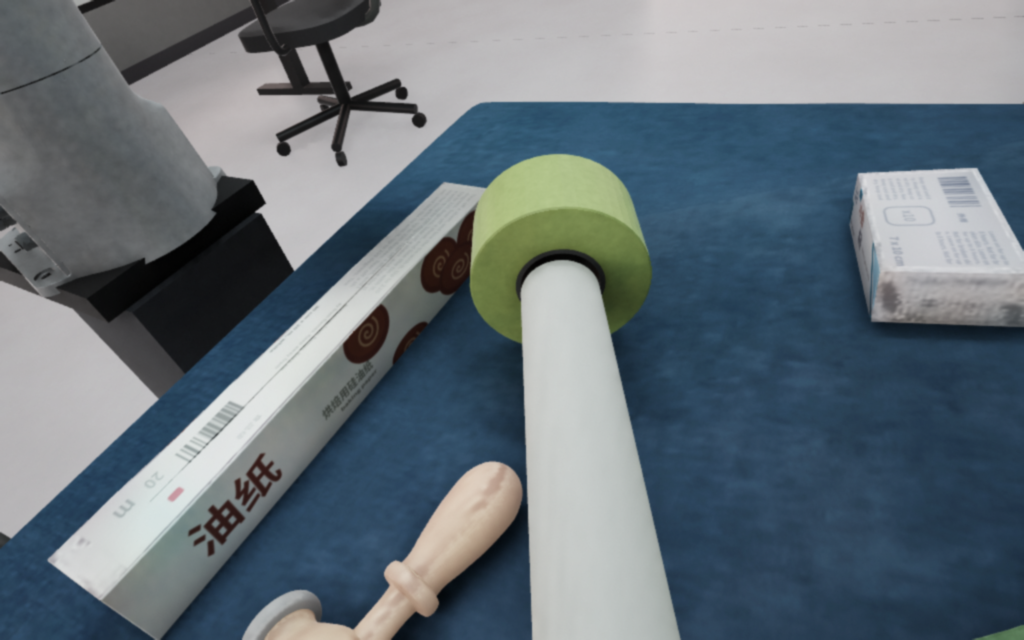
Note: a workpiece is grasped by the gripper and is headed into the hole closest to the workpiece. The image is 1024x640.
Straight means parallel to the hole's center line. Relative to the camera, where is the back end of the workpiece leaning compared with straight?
Toward the camera
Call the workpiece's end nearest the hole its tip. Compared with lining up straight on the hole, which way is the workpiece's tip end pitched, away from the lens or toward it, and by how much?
Away from the lens, 6°
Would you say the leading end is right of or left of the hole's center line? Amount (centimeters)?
Left, 0.06 cm
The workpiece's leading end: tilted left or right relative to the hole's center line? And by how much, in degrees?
Left, 1 degree
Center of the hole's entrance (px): (560, 285)
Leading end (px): (560, 293)
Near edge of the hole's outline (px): (556, 253)
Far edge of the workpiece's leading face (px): (563, 324)
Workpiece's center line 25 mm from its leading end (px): (564, 327)
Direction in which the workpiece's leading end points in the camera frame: [-0.01, -0.60, 0.80]
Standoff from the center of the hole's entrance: 0.61 cm
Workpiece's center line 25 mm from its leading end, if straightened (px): (564, 332)
